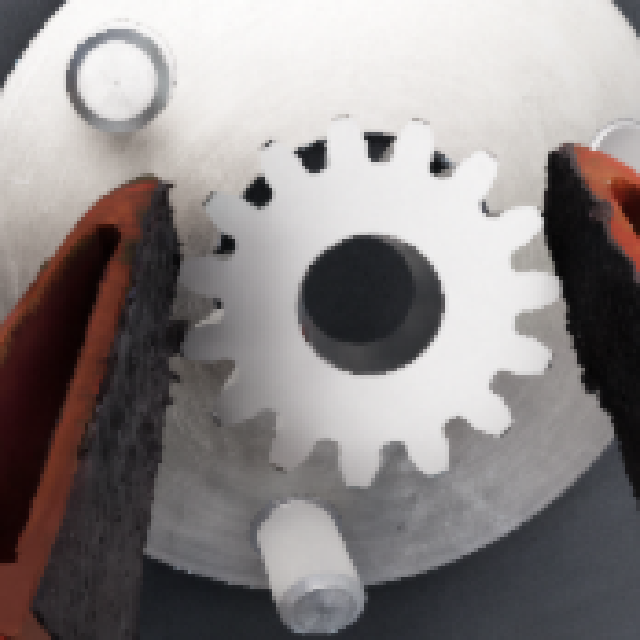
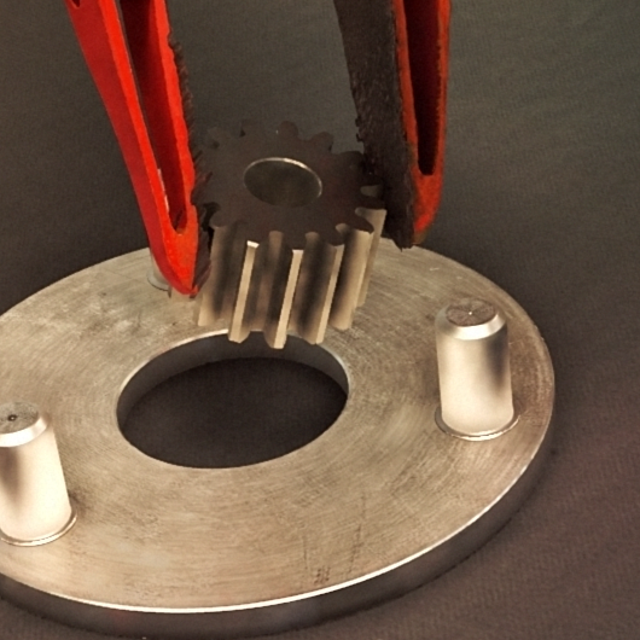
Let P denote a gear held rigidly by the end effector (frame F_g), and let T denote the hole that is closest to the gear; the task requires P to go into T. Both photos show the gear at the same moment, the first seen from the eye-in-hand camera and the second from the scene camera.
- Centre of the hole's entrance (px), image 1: [361, 275]
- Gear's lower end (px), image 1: [358, 290]
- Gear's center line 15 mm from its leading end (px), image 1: [365, 298]
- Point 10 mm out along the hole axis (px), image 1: [376, 292]
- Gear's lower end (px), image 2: [262, 279]
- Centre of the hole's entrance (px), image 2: [231, 395]
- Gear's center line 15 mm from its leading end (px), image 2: [274, 223]
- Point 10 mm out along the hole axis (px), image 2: [225, 357]
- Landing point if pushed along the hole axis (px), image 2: [279, 398]
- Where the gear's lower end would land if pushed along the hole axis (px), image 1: [315, 239]
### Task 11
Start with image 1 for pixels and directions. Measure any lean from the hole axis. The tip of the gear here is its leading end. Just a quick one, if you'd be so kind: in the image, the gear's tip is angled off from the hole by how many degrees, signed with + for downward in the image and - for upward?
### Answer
+14°
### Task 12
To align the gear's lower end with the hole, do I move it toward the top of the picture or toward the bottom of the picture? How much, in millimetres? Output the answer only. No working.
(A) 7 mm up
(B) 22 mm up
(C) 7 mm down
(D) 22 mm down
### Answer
C
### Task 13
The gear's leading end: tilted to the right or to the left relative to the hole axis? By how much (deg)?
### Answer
Right, 11°
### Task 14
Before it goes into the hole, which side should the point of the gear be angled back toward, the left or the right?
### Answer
It should be angled back toward the left.
